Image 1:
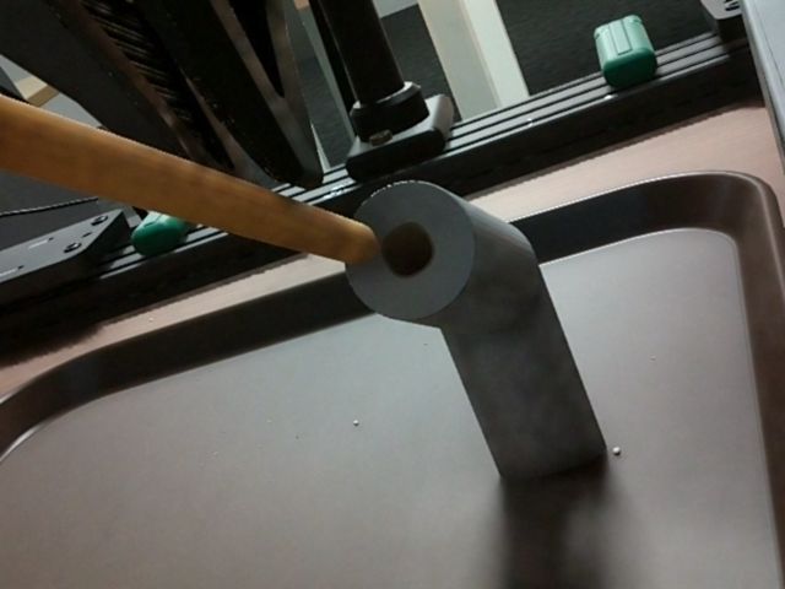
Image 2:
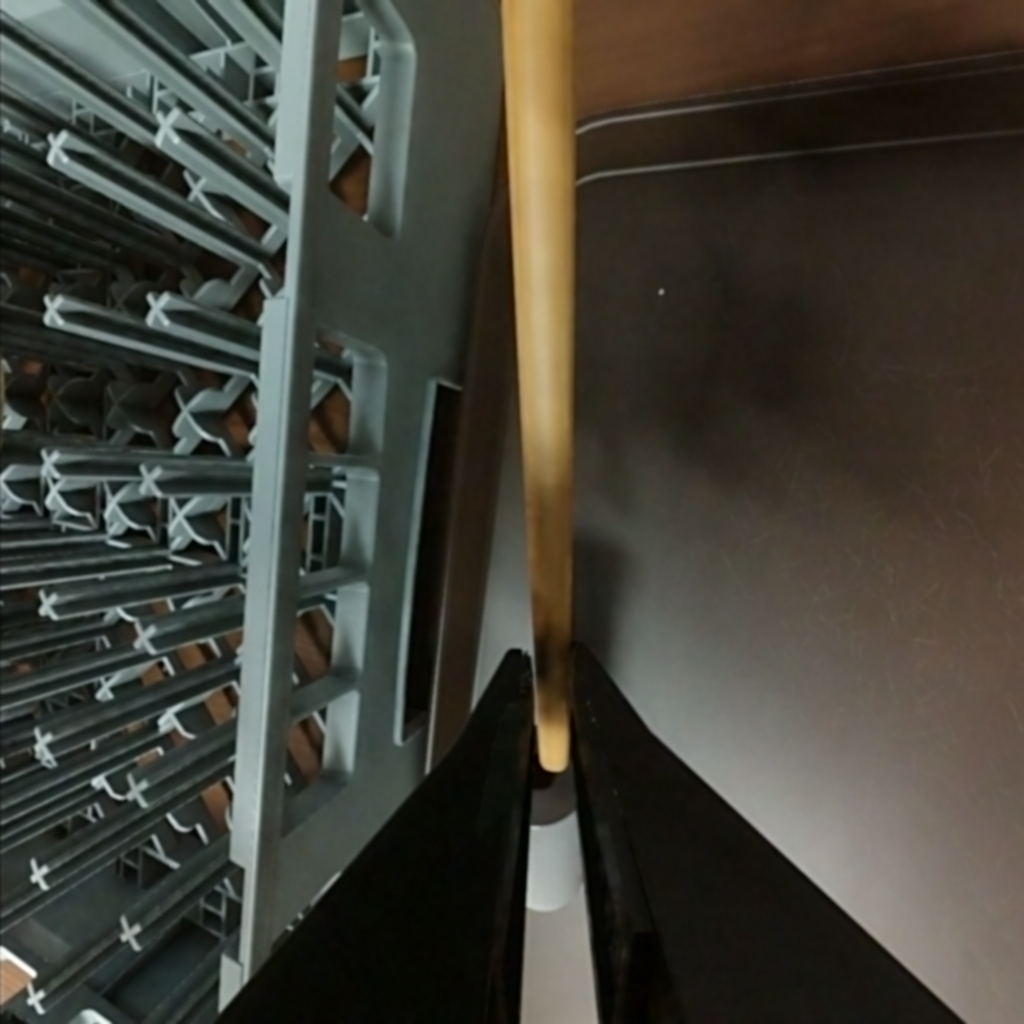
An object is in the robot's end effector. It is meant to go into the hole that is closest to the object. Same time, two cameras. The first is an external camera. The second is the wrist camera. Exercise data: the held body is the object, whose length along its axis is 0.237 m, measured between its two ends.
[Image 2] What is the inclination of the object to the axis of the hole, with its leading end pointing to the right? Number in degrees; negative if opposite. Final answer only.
0
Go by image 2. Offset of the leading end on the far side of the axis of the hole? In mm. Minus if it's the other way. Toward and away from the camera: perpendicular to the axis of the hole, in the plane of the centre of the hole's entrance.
-2.9
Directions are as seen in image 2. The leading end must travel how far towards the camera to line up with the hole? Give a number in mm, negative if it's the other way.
-2.9
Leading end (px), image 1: (362,246)
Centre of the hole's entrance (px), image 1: (407,250)
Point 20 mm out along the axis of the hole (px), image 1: (371,237)
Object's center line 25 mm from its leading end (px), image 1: (308,229)
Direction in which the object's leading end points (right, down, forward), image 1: [0.34, 0.08, 0.94]
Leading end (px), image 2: (554,759)
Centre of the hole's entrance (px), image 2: (537,771)
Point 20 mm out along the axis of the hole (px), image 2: (533,726)
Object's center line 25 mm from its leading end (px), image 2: (553,695)
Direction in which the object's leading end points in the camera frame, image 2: [0.06, 0.84, 0.54]
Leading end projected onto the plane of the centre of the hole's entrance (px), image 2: (555,781)
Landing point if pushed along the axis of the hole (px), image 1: (381,252)
